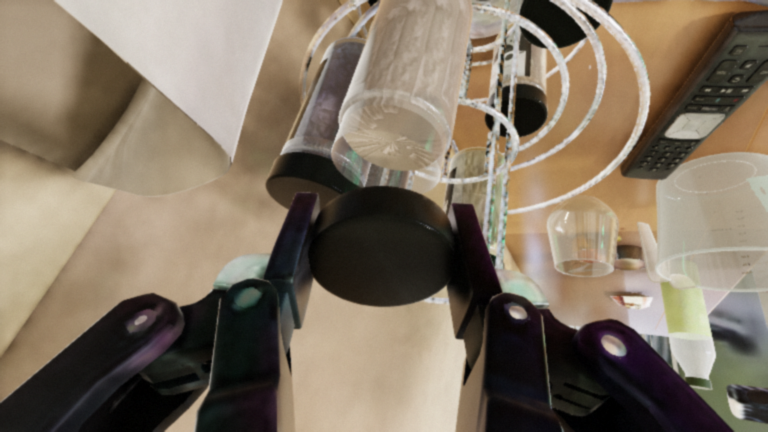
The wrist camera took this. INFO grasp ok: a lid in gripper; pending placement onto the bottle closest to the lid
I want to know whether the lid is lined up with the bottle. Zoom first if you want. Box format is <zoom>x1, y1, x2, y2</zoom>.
<zoom>250, 80, 540, 370</zoom>
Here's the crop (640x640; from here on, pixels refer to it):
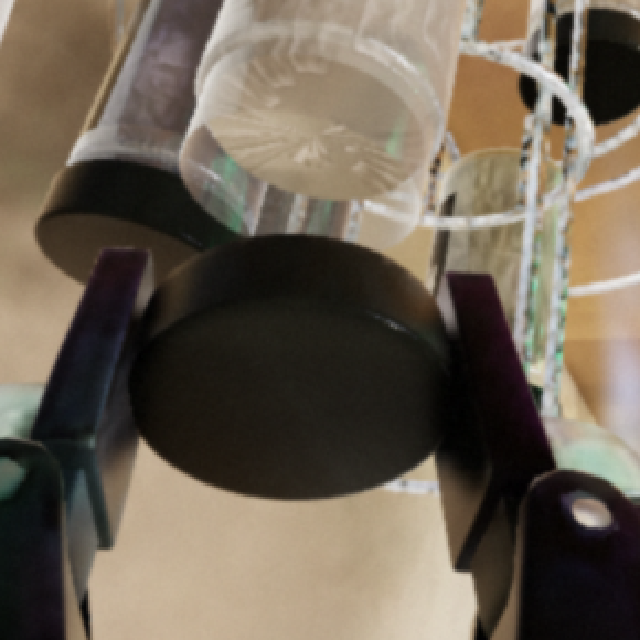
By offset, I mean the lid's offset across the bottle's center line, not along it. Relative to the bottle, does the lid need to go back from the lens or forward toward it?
Forward toward the lens, 1.9 mm.
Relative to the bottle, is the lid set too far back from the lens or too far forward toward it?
Too far back from the lens, 1.9 mm.
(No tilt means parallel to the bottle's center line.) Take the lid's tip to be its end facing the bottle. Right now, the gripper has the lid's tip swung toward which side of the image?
Left
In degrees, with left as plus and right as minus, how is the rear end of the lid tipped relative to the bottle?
-8°
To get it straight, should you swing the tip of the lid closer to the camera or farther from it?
closer
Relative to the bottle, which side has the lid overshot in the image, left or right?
Right
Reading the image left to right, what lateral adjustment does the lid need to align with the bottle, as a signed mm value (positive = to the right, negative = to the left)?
-5.2 mm
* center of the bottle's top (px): [313, 136]
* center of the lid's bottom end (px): [293, 350]
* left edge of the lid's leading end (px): [140, 329]
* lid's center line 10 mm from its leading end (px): [291, 404]
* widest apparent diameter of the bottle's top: 223 px
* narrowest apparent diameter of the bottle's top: 140 px
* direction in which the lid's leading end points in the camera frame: [0.02, -0.70, 0.72]
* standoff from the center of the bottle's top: 37.4 mm
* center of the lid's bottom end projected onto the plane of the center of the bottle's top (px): [341, 151]
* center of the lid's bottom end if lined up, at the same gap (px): [260, 337]
